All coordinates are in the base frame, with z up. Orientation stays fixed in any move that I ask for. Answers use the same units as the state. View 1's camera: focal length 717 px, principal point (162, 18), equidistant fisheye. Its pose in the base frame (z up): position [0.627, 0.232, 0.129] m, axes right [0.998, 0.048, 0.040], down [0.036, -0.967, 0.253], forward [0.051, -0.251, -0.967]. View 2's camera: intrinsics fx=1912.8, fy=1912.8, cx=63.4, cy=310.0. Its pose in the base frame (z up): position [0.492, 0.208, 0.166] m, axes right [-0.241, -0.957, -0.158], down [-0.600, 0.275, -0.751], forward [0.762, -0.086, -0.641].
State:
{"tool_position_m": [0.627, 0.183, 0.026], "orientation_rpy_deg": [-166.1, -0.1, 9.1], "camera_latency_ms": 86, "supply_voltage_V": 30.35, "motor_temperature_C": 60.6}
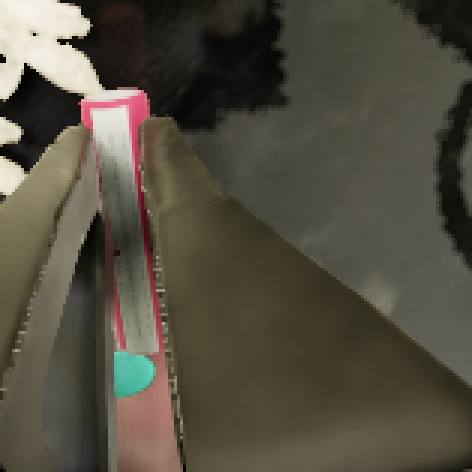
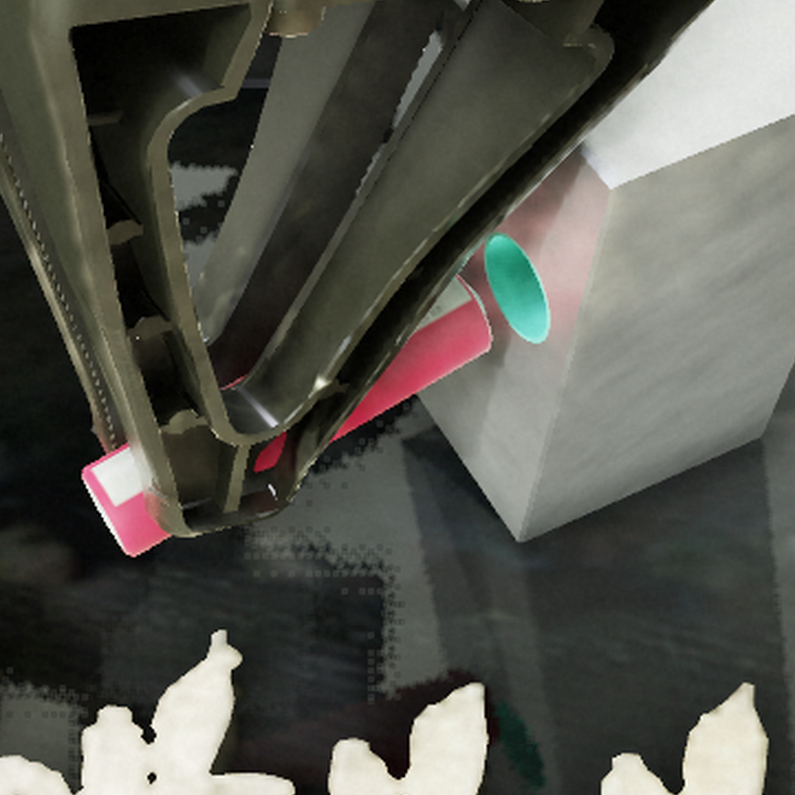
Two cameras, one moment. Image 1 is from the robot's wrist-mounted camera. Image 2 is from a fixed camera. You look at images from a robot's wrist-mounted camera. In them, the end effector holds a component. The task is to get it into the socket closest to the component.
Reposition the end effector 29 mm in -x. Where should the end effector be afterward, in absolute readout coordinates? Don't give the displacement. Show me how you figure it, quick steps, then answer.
Now at [0.627, 0.183, 0.026]
Move by [-0.029, 0.000, 0.000]
x: 0.627 - 0.029 = 0.598
y: 0.183 + 0.000 = 0.183
z: 0.026 + 0.000 = 0.026
Final answer: [0.598, 0.183, 0.026]
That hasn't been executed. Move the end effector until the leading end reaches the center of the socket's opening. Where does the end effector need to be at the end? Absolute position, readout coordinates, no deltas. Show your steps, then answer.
Now at [0.627, 0.183, 0.026]
Move by [-0.005, -0.003, 0.004]
x: 0.627 - 0.005 = 0.622
y: 0.183 - 0.003 = 0.180
z: 0.026 + 0.004 = 0.030
Final answer: [0.622, 0.180, 0.030]
